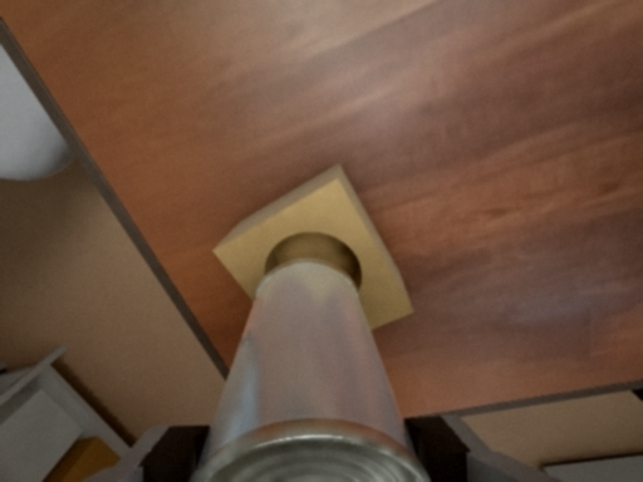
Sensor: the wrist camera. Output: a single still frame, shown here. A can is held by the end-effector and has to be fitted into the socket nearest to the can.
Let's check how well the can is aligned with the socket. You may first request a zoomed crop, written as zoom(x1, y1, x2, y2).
zoom(100, 92, 490, 482)
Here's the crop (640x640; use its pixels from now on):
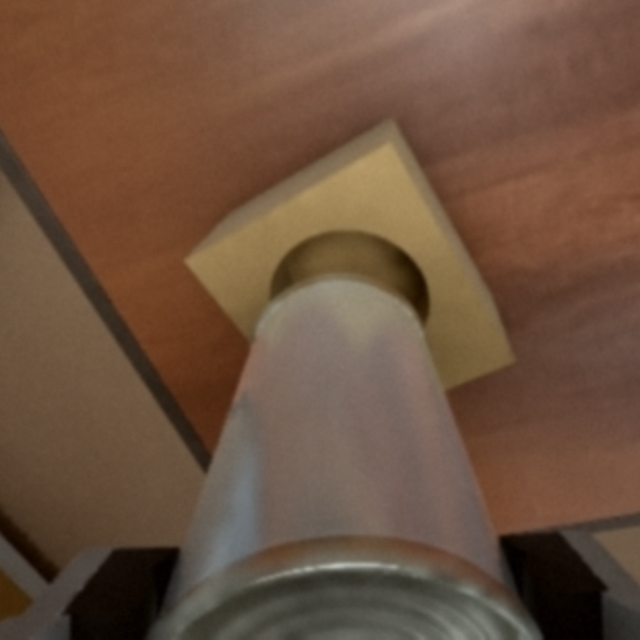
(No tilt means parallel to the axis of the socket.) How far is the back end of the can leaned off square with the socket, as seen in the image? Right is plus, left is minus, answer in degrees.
5.7°
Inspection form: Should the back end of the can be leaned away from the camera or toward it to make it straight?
The back end should be leaned 7.7° away from the camera.
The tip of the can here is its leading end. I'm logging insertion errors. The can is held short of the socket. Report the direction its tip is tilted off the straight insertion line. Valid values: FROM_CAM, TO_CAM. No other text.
FROM_CAM
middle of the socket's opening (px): (348, 304)
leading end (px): (339, 354)
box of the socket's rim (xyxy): [269, 229, 429, 368]
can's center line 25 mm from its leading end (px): (340, 405)
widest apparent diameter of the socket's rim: 161 px
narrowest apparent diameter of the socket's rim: 137 px
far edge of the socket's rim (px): (337, 367)
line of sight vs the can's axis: 30.5°
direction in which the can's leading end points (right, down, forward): [-0.05, -0.30, 0.95]
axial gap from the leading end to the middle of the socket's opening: 29.6 mm
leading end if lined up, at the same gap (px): (339, 354)
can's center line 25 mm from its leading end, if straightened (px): (328, 414)
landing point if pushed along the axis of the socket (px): (349, 303)
